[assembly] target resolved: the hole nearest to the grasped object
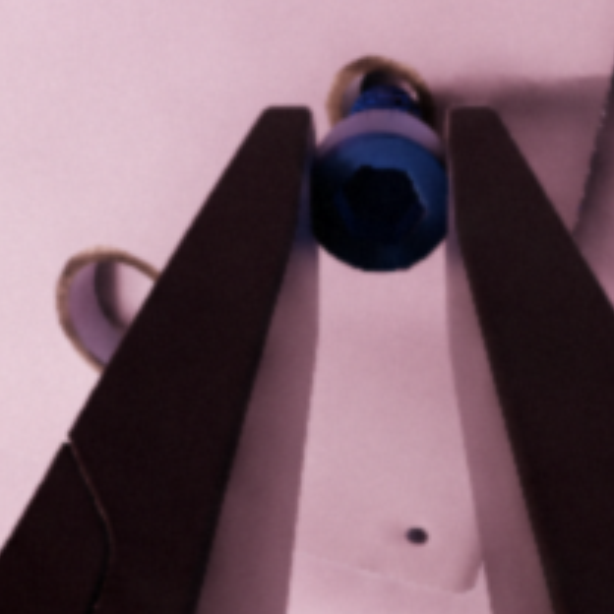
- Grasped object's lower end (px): (385, 118)
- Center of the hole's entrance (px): (380, 110)
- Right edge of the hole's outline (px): (420, 112)
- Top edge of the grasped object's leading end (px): (385, 83)
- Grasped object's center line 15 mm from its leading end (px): (382, 158)
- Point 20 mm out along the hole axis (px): (330, 160)
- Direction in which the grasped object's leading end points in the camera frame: [-0.06, -0.30, 0.95]
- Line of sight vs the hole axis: 19.0 deg
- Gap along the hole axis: 1.4 mm
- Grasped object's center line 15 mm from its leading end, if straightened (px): (351, 155)
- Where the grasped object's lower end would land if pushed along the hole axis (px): (388, 115)
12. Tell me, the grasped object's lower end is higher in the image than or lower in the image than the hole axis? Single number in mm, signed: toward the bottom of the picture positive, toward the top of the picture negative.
0.5
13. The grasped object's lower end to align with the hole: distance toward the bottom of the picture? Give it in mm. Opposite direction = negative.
-0.5
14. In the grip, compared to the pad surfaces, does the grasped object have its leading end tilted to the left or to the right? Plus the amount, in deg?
0.2 deg right
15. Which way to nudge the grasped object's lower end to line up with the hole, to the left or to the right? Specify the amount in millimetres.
1.0 mm left
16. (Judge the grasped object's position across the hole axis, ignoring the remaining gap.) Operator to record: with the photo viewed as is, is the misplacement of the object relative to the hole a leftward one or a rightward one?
Rightward
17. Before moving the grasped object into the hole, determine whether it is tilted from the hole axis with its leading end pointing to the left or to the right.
Left
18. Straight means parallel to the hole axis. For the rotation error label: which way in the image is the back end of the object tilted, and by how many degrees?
Right, 11.7°
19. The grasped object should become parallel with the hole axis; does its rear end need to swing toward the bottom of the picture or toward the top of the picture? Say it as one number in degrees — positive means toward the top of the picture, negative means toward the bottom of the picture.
1.0
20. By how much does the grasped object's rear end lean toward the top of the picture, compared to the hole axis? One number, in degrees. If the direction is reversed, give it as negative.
-1.0
